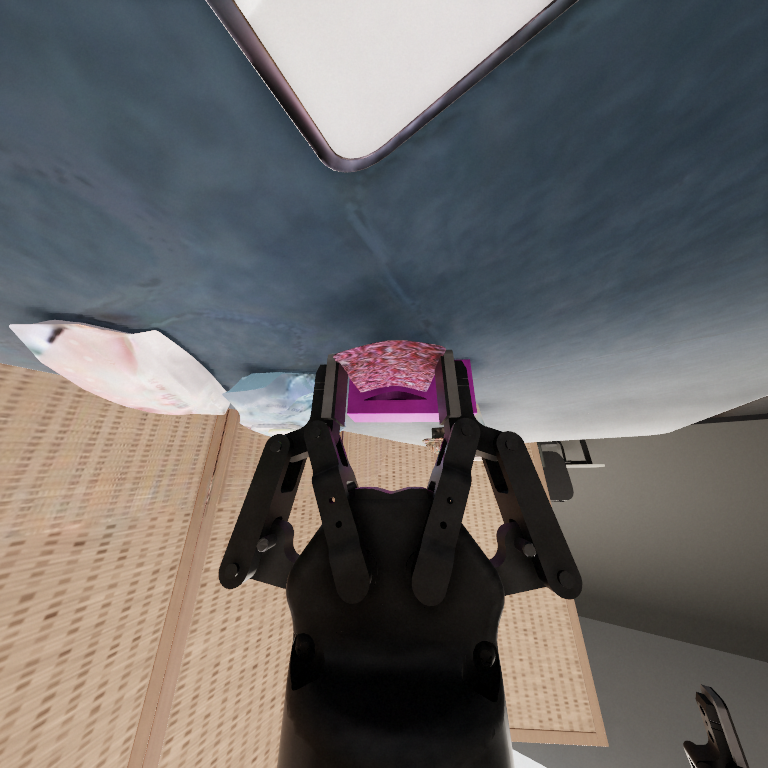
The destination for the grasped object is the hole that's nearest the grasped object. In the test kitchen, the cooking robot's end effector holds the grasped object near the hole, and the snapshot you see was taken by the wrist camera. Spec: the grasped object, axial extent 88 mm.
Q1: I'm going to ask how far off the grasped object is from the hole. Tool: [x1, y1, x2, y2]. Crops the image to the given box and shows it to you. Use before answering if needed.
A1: [330, 310, 450, 430]
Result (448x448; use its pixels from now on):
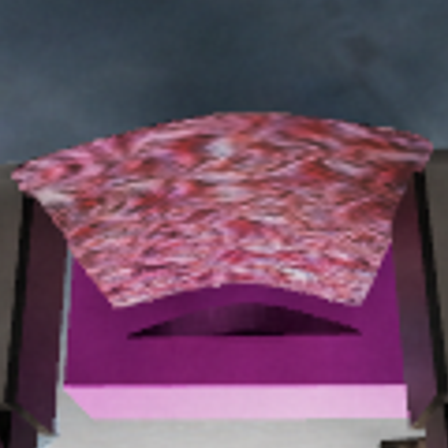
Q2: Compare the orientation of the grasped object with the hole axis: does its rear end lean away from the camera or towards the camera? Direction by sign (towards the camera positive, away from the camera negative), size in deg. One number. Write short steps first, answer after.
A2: Leading end at (237, 295)
50 mm back along its center line: (228, 225)
If it were straight, that would be at (224, 197)
The difference has a component of 28.5 px towards the camera
At about 5.2 px/mm, that's 28.5 / 5.2 = 5.5 mm
Its rear end leans asin(5.5 / 50) = 6° that way, so its leading end points away from the camera
=> 6
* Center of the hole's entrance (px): (242, 319)
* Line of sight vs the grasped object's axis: 14°
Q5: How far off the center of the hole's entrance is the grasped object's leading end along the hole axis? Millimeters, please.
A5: Can't tell exactly at this size: about 7 to 30 mm. A closer look would settle it.
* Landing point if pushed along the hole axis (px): (240, 320)
